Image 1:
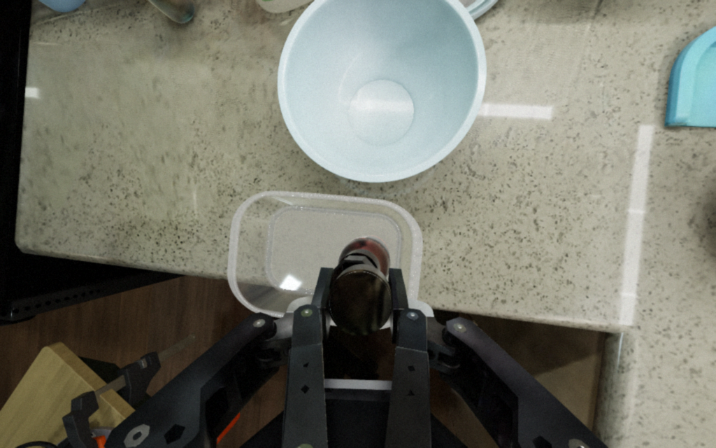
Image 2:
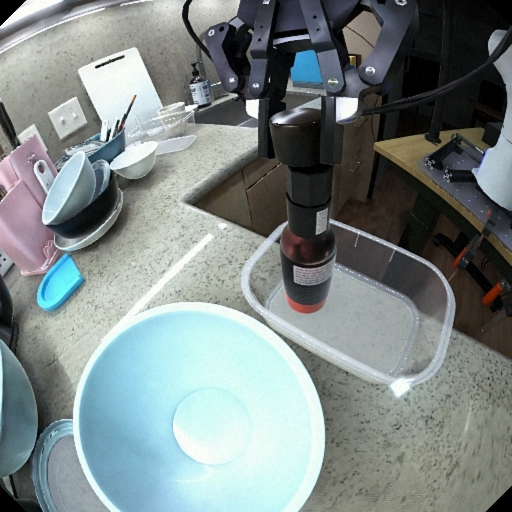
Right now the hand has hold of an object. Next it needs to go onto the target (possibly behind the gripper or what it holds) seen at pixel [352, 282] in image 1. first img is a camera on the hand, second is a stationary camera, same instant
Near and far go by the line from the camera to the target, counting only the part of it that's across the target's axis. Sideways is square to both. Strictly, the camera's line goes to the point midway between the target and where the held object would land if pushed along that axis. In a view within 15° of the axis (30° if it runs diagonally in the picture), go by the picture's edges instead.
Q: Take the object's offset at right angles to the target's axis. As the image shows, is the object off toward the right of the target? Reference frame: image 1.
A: Yes
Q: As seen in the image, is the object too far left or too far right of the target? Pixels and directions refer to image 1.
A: Too far right
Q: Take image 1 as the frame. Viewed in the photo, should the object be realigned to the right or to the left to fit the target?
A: Left
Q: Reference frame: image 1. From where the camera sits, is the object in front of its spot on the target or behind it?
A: behind
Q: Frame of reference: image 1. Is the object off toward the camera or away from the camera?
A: away from the camera
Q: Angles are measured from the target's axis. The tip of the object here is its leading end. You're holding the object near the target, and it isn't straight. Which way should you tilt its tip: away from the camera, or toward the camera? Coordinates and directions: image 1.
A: toward
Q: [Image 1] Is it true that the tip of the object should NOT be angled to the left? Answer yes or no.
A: yes
